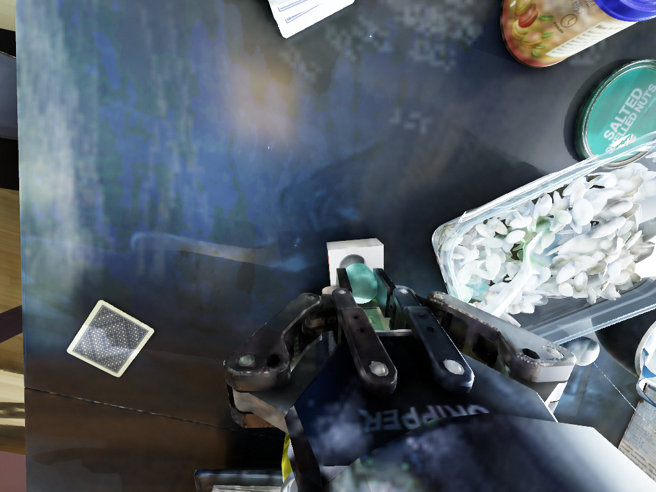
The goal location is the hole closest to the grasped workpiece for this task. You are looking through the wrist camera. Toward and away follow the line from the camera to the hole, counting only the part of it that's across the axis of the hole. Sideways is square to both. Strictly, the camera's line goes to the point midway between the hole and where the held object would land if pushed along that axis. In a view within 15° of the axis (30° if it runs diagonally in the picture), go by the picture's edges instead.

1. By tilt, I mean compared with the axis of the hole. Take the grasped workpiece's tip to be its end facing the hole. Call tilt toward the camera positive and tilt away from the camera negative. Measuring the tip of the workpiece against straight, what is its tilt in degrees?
+5°
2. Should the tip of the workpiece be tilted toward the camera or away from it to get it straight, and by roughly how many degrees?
Away from the camera, 5°
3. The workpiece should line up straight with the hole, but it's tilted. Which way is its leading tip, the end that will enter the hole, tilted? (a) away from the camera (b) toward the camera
b
